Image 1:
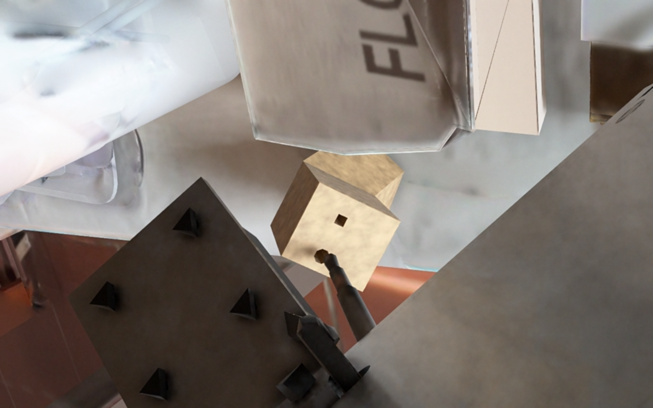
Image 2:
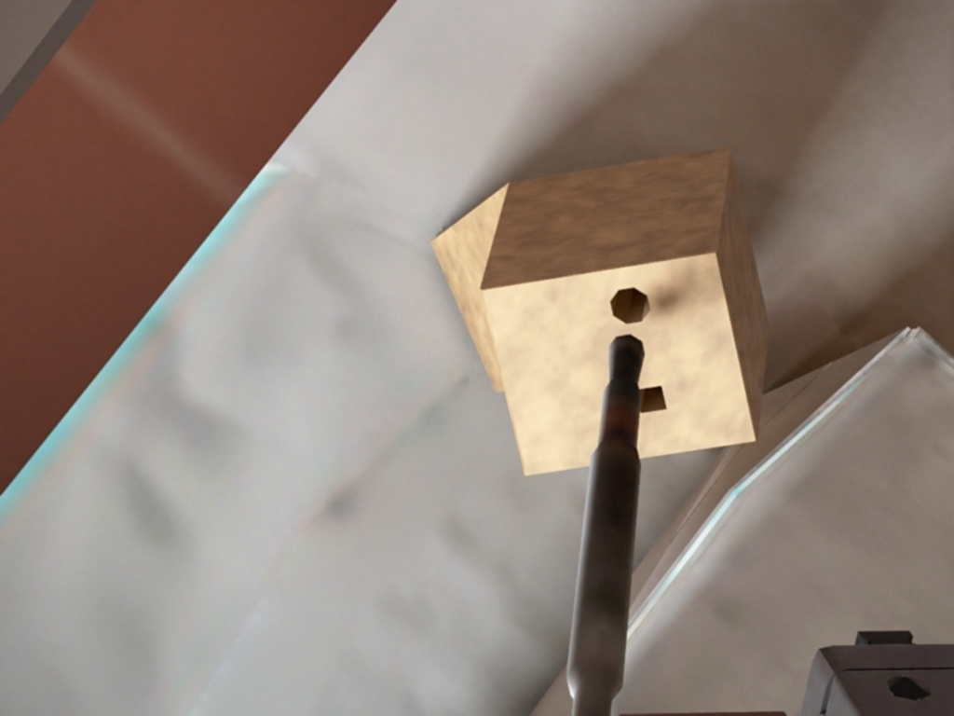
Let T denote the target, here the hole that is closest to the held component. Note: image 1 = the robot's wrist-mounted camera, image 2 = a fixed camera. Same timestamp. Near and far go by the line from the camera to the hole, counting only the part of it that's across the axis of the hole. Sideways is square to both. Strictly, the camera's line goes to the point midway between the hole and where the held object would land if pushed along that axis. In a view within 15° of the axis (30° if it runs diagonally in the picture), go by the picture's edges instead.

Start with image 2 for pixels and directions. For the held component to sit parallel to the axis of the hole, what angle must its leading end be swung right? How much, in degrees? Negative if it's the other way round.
2
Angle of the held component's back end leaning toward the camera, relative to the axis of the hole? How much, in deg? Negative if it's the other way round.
0
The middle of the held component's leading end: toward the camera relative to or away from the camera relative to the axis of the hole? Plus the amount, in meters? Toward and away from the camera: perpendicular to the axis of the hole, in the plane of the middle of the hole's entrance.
Away, 0.003 m
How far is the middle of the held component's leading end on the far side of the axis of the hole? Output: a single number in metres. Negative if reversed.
0.003
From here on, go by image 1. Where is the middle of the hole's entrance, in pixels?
x=321, y=256
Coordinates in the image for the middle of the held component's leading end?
x=329, y=259
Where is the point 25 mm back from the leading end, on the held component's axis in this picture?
x=338, y=277
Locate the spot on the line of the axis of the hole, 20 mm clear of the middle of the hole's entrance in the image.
x=329, y=270
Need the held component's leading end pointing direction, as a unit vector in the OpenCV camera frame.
[-0.15, -0.23, 0.96]
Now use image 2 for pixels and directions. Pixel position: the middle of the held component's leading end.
x=626, y=348
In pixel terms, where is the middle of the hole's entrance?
x=630, y=305
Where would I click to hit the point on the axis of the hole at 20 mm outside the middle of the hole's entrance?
x=622, y=350
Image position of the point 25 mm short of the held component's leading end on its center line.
x=621, y=406
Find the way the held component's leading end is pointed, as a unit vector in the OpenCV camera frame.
[0.08, -0.42, 0.90]
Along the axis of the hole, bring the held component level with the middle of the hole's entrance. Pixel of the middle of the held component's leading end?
x=631, y=320
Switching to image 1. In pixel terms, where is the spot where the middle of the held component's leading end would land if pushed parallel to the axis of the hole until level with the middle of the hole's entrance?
x=325, y=251
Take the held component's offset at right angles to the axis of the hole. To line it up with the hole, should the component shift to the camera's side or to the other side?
the other side
